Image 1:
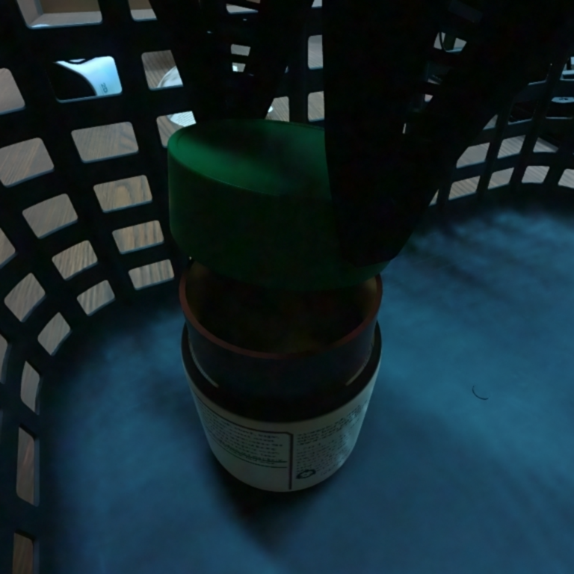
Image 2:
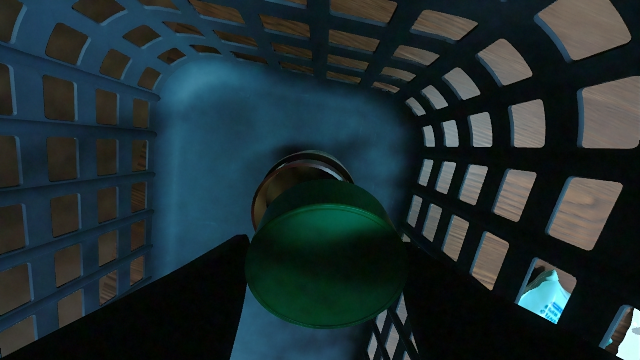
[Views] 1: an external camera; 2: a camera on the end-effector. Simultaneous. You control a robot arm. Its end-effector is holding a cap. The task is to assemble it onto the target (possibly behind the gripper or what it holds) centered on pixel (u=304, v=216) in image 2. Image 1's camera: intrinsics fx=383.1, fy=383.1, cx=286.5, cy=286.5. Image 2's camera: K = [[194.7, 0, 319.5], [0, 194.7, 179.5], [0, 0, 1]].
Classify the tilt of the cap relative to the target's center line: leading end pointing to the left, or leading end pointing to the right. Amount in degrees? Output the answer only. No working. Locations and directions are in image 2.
left, 3 deg
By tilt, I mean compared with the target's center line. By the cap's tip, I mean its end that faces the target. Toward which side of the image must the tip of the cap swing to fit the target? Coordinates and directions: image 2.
Right
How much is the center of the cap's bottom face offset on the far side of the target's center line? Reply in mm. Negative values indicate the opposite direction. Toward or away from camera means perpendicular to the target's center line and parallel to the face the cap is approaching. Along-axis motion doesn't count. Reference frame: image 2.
+8.1
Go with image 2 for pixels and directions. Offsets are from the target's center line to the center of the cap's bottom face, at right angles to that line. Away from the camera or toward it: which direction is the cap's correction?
Toward the camera.
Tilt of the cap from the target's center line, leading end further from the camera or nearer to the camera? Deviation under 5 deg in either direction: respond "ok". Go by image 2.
nearer
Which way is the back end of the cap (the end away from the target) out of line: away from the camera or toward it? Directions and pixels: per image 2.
Away from the camera
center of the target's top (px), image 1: [281, 277]
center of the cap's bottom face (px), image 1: [284, 225]
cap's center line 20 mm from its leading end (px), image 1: [292, 160]
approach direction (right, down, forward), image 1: [0.00, 0.73, 0.68]
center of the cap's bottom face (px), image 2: [325, 239]
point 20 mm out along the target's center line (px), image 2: [299, 232]
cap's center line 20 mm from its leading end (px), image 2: [326, 270]
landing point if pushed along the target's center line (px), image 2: [325, 232]
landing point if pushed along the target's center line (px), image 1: [284, 246]
